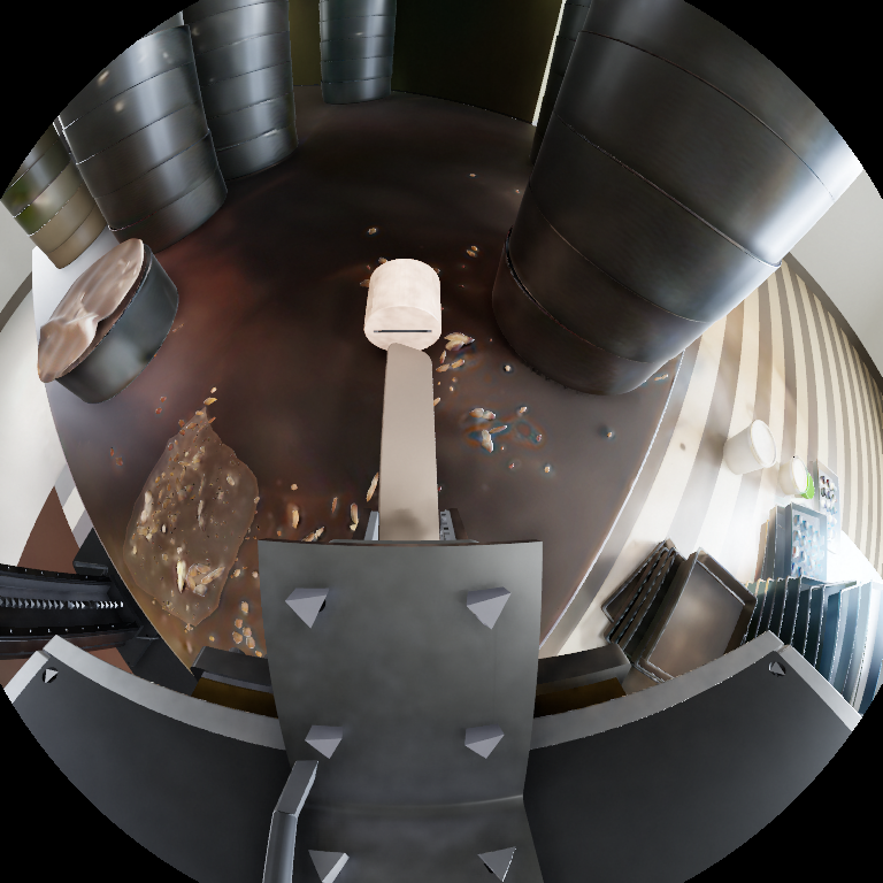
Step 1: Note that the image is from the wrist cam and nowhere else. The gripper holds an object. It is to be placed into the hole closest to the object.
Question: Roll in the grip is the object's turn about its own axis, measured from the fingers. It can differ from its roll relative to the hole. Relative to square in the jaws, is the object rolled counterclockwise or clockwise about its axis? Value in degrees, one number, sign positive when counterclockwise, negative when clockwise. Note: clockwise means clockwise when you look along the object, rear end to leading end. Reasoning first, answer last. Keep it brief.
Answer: Across its leading end, its midline runs from (393, 341) to (426, 353)
Square in the fingers, that would run from (391, 347) to (429, 347)
So it's rolled about 27° clockwise
=> -27
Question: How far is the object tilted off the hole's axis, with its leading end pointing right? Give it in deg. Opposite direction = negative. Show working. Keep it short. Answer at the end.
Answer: Leading end at (410, 347)
50 mm back along its center line: (409, 421)
If it were straight, that would be at (409, 426)
The difference has a component of 0.0 px left
At about 1.94 px/mm, that's 0.0 / 1.94 = 0.0 mm
Its rear end leans asin(0.0 / 50) = 0° that way
=> 0
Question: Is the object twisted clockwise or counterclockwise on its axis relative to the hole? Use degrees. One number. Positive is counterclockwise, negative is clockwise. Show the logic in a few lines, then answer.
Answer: Across its leading end, its midline runs from (393, 341) to (426, 353)
Matched to the hole, that would run from (391, 347) to (429, 347)
So it's rolled about 27° clockwise
=> -27
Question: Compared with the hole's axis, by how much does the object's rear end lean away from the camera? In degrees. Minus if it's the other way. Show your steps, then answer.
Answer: Leading end at (410, 347)
50 mm back along its center line: (409, 421)
If it were straight, that would be at (409, 426)
The difference has a component of 4.5 px closer to the camera
At about 0.75 px/mm, that's 4.5 / 0.75 = 6.0 mm
Its rear end leans asin(6.0 / 50) = 7° that way, so its leading end points farther from the camera
=> -7
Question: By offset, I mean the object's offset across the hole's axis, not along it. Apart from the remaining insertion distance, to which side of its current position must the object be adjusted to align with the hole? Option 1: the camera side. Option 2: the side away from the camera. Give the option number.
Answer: 1
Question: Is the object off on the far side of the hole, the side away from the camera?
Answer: Yes
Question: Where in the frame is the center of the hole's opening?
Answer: (402, 331)
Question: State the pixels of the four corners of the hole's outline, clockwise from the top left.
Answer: (377, 330), (427, 330), (427, 332), (378, 332)
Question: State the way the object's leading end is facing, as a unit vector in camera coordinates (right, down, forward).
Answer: [-0.04, -0.89, 0.45]
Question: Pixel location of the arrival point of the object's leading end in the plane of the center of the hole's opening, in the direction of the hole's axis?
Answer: (410, 334)
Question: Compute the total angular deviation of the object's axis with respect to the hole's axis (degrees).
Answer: 7 degrees
